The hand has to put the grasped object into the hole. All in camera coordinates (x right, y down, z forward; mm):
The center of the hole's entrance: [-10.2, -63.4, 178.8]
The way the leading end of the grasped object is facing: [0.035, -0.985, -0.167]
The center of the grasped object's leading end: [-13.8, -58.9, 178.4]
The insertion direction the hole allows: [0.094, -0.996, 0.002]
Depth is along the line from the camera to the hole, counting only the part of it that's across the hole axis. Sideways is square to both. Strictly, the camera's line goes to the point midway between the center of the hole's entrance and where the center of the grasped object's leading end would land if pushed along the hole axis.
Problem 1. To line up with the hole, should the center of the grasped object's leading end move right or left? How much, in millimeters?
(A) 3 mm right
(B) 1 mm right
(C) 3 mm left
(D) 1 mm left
A
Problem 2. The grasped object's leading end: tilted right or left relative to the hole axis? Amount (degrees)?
Left, 4°
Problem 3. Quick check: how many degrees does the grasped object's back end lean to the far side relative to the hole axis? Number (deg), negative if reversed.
+9
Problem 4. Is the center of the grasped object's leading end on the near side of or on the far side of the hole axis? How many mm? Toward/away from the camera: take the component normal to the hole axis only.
0 mm
